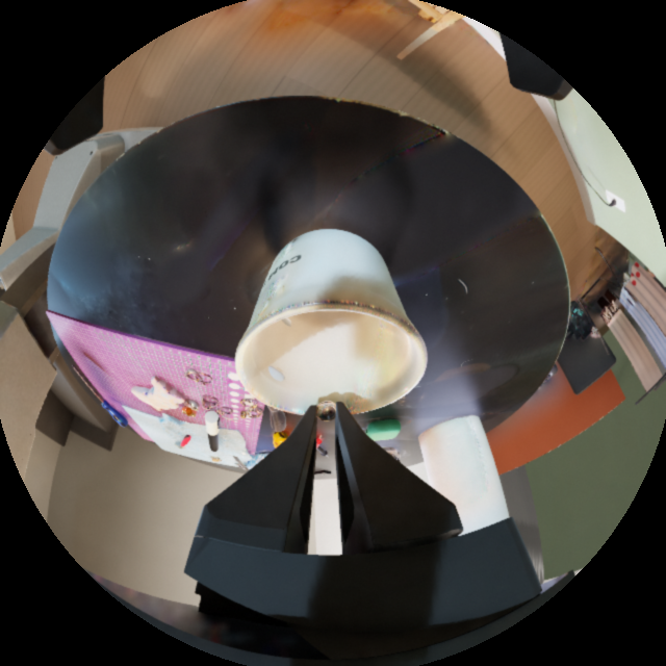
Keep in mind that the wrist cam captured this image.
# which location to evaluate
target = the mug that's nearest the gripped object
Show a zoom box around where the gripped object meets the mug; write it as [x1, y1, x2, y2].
[170, 170, 540, 540]
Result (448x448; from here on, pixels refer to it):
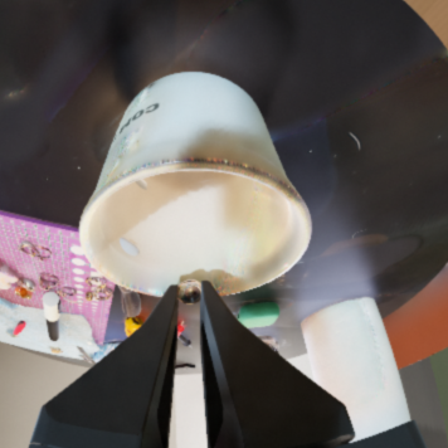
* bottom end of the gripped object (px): (190, 290)
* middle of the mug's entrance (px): (193, 253)
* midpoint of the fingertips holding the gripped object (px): (189, 294)
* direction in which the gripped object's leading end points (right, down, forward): [-0.05, -0.40, 0.91]
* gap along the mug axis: 2.9 mm
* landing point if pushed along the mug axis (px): (189, 284)
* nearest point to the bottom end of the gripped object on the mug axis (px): (193, 261)
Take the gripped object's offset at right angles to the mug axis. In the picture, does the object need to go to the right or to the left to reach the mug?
It needs to go to the right.
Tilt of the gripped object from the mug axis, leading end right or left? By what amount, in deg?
0°
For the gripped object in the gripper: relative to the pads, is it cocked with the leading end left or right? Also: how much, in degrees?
Unclear from this view: somewhere between 22° left and 30° right. A closer look or another angle would help.
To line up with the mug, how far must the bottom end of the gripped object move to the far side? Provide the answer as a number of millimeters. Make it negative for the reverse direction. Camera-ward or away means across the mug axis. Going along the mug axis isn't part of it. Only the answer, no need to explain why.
-22.9
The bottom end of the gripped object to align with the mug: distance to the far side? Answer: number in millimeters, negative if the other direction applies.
-22.9
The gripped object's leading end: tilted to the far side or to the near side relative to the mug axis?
far side
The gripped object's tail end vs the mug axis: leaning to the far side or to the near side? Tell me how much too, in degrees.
23° to the near side
